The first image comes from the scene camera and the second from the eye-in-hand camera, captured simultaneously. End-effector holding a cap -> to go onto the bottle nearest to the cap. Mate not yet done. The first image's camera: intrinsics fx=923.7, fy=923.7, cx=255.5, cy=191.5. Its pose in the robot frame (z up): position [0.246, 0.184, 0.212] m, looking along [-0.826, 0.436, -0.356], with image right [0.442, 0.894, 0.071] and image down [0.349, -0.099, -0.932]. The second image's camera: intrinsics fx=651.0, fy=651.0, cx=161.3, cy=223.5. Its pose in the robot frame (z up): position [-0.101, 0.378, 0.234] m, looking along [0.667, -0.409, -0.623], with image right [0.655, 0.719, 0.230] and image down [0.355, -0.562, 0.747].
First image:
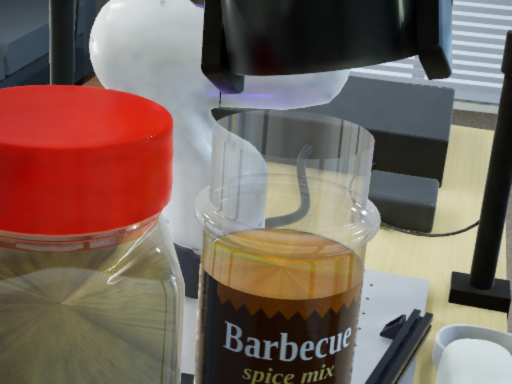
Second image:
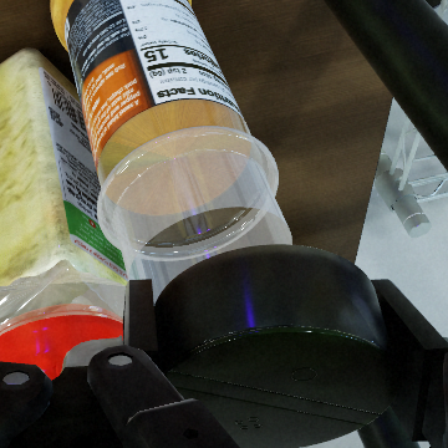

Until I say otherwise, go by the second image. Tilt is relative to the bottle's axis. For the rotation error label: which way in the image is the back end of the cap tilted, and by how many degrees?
Left, 11°

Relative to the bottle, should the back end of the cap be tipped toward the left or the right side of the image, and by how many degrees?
Toward the right side, 11 degrees

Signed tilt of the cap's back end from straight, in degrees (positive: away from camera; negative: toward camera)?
-7°

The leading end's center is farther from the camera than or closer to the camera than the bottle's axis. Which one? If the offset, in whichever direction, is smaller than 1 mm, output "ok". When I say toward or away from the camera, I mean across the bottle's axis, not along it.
Closer

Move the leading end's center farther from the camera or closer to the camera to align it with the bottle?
Farther

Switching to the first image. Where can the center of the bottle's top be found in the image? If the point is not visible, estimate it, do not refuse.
(288, 201)

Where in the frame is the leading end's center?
(327, 59)

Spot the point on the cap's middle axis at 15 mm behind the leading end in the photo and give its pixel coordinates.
(322, 4)

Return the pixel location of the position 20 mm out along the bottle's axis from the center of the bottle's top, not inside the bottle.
(294, 135)

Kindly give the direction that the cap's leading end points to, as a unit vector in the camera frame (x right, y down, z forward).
[0.12, 0.96, 0.24]

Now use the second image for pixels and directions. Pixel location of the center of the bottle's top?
(192, 208)

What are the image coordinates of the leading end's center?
(262, 316)

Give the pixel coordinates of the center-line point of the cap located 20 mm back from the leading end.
(273, 389)

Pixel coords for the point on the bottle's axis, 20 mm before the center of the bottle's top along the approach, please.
(211, 261)

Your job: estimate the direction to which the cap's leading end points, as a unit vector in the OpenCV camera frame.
[-0.02, -0.73, 0.68]

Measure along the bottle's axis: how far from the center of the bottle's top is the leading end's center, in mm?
42.0 mm

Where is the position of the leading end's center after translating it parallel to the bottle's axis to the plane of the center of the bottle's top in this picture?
(215, 194)

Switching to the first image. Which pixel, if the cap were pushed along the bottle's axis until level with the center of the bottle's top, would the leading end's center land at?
(313, 200)

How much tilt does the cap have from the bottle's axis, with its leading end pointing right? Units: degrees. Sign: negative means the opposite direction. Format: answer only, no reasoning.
11

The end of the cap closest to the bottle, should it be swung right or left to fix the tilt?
It should be swung left.
